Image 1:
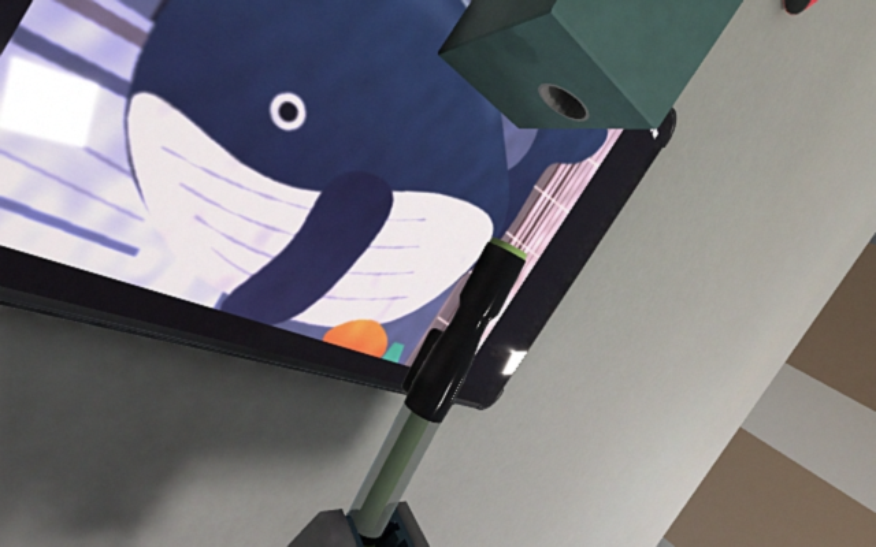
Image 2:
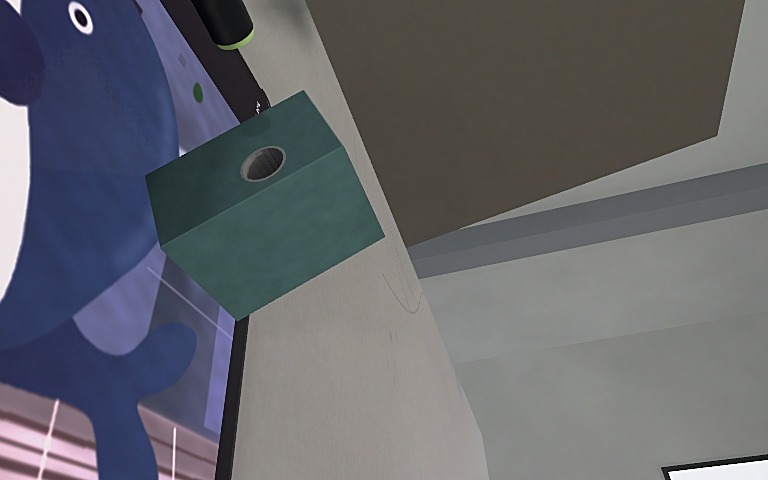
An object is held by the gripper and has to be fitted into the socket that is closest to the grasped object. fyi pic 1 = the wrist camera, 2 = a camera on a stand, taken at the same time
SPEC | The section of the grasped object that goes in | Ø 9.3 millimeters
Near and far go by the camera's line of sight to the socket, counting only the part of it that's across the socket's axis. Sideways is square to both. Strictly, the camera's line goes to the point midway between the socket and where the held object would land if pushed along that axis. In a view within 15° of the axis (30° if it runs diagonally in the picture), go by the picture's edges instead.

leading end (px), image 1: x=509, y=245
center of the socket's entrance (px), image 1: x=563, y=102
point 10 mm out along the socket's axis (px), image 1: x=538, y=139
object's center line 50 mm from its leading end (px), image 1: x=403, y=449
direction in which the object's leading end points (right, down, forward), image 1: [0.46, -0.89, -0.03]
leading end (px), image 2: x=235, y=37
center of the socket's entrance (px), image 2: x=263, y=163
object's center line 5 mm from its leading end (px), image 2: x=225, y=16
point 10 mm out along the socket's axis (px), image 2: x=245, y=136
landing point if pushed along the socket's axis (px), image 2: x=299, y=151
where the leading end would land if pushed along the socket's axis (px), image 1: x=600, y=110
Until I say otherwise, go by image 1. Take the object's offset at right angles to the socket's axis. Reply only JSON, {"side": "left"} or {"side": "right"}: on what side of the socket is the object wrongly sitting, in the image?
{"side": "right"}
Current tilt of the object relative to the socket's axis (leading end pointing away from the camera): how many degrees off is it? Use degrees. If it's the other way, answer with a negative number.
-1
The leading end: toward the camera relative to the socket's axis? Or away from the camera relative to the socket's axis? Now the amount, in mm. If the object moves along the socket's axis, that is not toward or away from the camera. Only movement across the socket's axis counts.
toward, 7.1 mm
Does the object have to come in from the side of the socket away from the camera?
No
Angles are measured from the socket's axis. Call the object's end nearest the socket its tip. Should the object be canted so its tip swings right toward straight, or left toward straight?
Right
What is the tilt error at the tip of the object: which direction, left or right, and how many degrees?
Left, 6°
